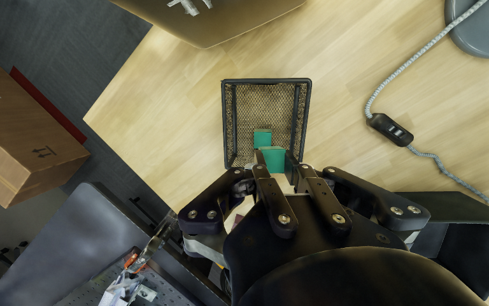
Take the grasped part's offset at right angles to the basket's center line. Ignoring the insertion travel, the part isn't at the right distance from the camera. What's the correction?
Bring it closer to the camera.
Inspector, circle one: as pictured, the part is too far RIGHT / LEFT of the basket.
Right
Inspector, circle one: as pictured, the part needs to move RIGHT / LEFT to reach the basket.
Left
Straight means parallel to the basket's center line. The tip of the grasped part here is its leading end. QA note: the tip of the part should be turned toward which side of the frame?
Right
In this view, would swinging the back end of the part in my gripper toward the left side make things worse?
No
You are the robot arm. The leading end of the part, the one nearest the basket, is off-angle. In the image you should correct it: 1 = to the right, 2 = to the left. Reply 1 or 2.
1
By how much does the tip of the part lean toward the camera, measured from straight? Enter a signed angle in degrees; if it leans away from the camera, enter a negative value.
-9°
